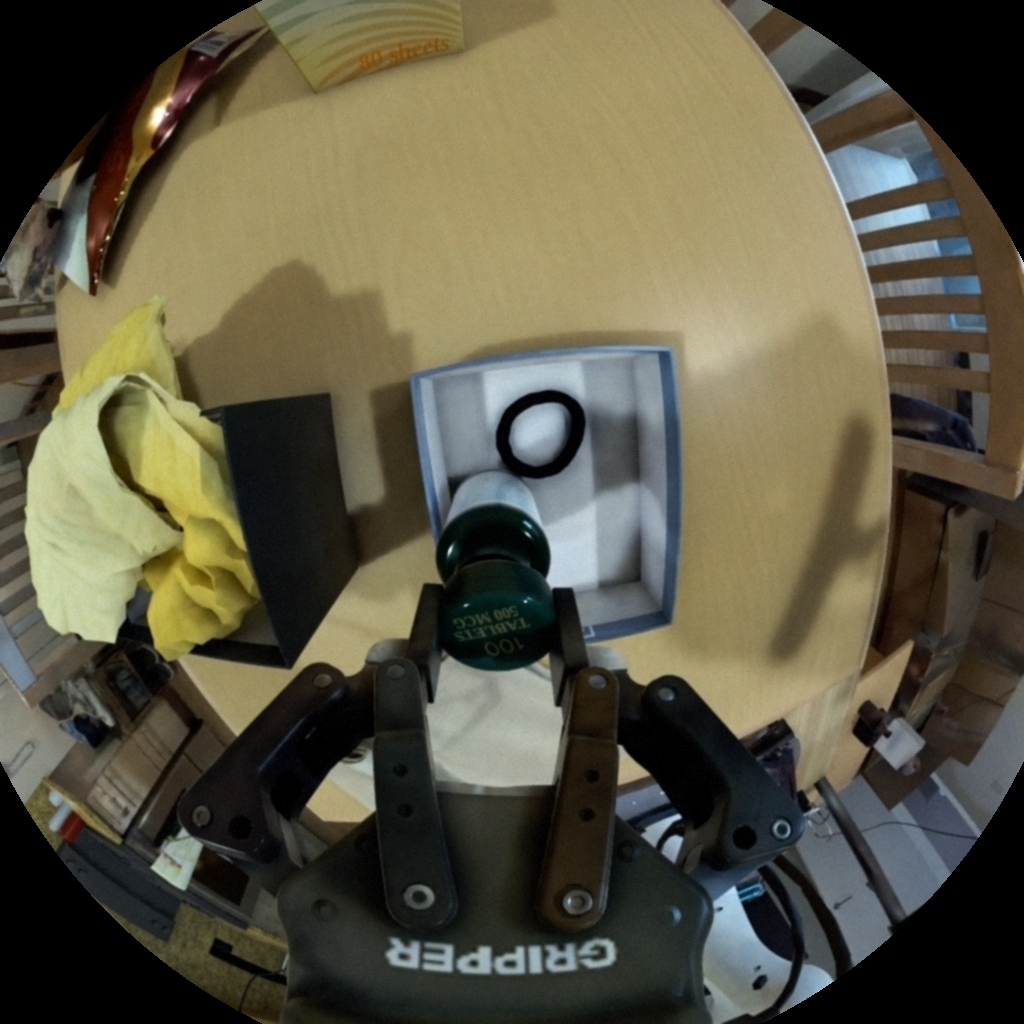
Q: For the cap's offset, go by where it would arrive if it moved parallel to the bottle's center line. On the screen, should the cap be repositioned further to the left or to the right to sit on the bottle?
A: It should be repositioned further to the left.
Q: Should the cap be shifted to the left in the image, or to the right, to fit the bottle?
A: It should be shifted to the left.
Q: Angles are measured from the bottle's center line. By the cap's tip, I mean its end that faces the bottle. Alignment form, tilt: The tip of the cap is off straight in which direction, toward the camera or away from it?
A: The tip is off straight by 13.9° toward the camera.
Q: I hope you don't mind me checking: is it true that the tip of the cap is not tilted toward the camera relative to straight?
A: No
